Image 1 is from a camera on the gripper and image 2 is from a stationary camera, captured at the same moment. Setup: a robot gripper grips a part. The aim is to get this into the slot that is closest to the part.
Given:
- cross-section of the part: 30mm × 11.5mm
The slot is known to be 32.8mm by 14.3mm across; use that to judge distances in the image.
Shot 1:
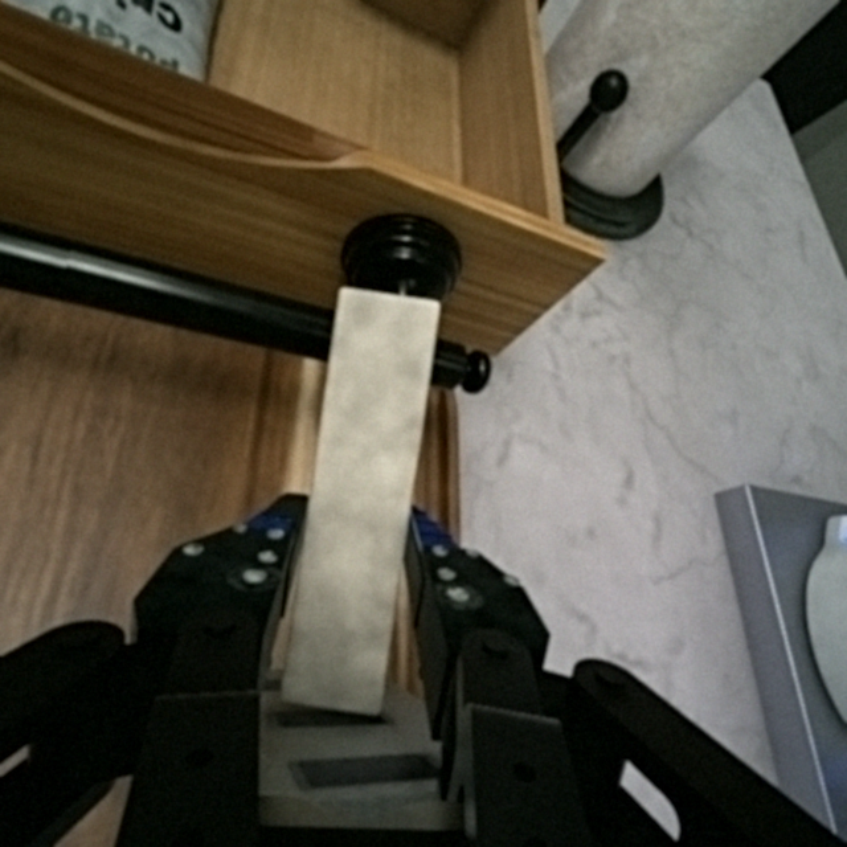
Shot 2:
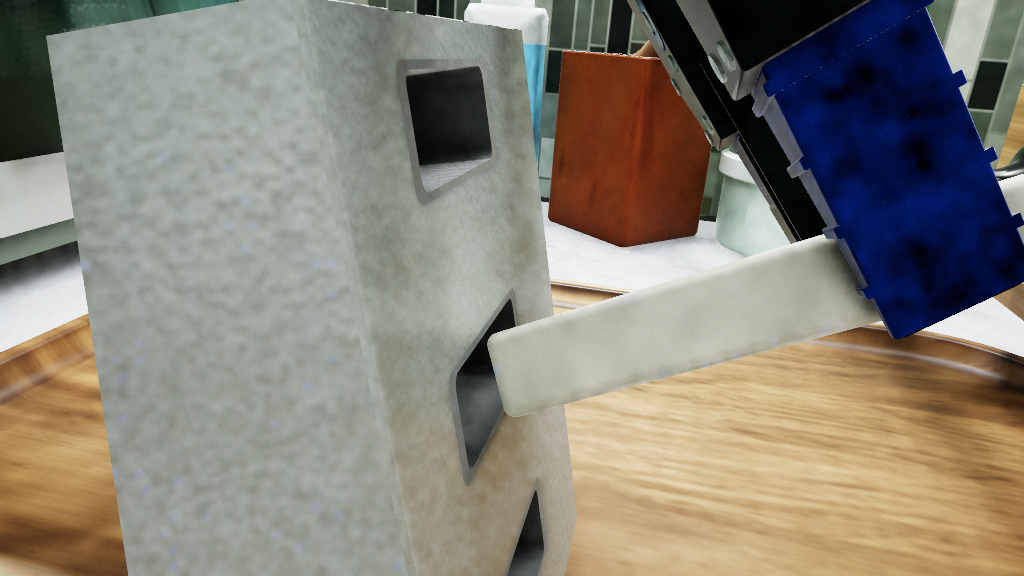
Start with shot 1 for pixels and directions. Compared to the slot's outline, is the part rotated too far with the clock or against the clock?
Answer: with

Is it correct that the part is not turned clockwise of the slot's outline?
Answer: No

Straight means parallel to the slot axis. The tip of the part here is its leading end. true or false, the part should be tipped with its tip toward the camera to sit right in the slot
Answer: true

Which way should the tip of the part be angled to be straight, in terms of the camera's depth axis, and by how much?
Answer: Toward the camera, 14°

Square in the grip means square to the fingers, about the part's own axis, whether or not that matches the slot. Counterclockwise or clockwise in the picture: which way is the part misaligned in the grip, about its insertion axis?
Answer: clockwise

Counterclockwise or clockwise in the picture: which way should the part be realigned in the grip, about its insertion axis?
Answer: counterclockwise

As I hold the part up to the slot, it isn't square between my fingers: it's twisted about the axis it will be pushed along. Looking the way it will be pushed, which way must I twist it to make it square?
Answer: Counterclockwise
